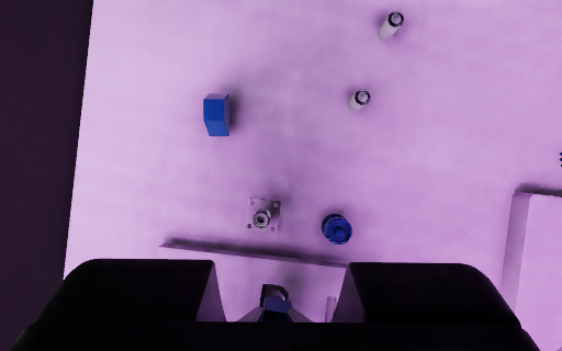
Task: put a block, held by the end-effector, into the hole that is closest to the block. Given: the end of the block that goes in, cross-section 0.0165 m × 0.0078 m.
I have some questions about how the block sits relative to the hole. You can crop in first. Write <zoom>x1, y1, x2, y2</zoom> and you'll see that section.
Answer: <zoom>230, 241, 340, 351</zoom>
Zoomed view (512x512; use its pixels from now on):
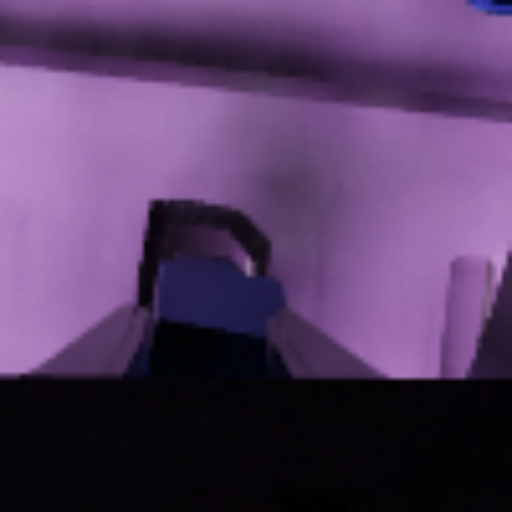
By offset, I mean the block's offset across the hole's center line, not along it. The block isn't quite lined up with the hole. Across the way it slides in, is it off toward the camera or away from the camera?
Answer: toward
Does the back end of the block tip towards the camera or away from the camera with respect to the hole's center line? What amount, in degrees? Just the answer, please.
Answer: towards, 2°
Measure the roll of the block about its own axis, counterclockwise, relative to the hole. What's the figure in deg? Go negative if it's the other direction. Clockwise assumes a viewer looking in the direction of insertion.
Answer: -4
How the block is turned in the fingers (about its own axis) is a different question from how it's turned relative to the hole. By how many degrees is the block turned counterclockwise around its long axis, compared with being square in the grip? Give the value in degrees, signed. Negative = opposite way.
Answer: -9
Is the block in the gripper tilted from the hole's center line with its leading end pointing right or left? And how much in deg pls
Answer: left, 1°
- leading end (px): x=202, y=336
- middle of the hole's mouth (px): x=203, y=309
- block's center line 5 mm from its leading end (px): x=202, y=355
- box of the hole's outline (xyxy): [151, 223, 252, 391]
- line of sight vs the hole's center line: 21°
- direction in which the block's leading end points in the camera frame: [-0.02, 0.02, 1.00]
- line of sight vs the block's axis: 20°
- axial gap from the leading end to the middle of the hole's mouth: 1.22 cm
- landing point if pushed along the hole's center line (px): x=203, y=291
